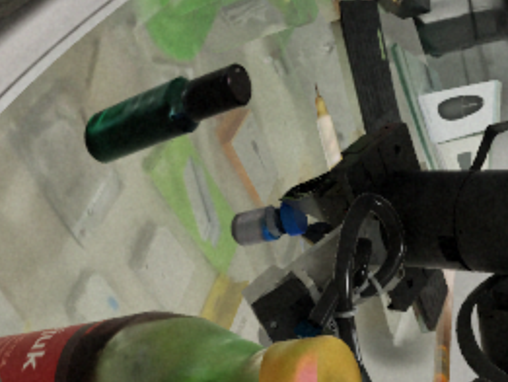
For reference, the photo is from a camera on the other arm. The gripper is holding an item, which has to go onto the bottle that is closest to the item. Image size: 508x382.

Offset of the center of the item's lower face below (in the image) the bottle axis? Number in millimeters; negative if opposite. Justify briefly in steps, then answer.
Leading end at (288, 218), bottle at (281, 221)
Gap along the axis ≈ 8.7 mm
Pushed straight on, it lands at (279, 220)
Its miss has a component of 0.9 px up in the image
Scale that way ≈ 1.43 px/mm
Offset = 0.9 / 1.43 = 0.6 mm
Final answer: -0.6

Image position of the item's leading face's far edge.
(295, 216)

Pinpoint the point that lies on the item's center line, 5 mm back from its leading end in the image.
(294, 216)

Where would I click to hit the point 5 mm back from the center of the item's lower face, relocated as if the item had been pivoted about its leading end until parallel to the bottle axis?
(294, 217)
